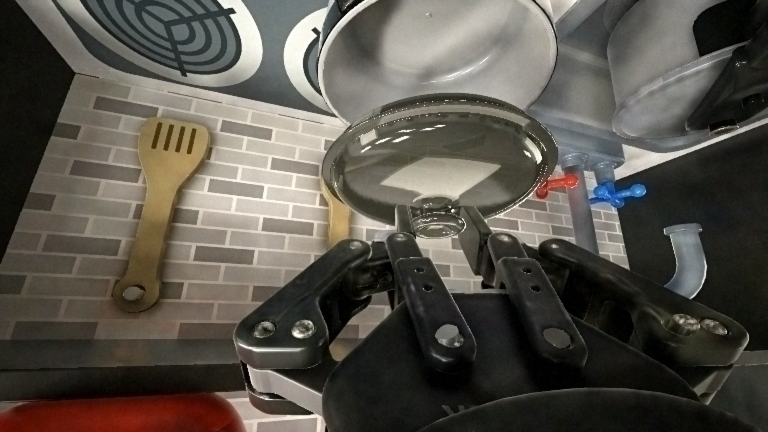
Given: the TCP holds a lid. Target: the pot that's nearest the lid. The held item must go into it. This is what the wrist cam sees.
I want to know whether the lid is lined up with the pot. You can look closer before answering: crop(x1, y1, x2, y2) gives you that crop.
crop(240, 0, 670, 430)
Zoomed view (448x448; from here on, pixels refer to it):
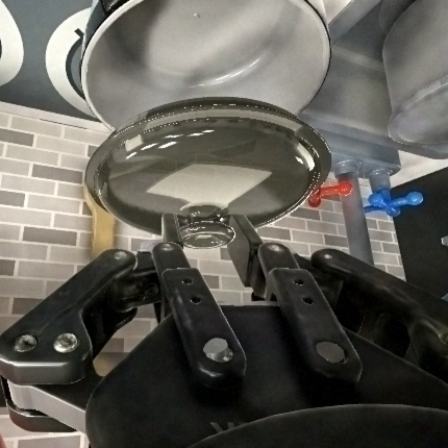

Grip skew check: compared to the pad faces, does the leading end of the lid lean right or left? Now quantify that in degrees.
0°

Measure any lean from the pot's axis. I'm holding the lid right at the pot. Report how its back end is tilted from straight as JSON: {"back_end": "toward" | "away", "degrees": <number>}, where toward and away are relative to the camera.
{"back_end": "toward", "degrees": 5}

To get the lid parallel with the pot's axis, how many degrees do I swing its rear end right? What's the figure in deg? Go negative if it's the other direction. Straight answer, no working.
-2

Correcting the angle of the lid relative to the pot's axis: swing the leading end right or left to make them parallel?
Right

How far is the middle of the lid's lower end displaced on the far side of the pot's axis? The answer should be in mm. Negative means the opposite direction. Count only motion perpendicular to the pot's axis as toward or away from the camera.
16.0

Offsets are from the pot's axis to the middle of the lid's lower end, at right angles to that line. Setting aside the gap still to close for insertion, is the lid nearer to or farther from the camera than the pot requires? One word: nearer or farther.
farther
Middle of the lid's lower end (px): (200,173)
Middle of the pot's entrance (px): (198,94)
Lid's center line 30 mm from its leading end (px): (204,224)
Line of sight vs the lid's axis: 59°
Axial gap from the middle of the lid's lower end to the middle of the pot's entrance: 38.3 mm
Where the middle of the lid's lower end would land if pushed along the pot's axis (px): (199,113)
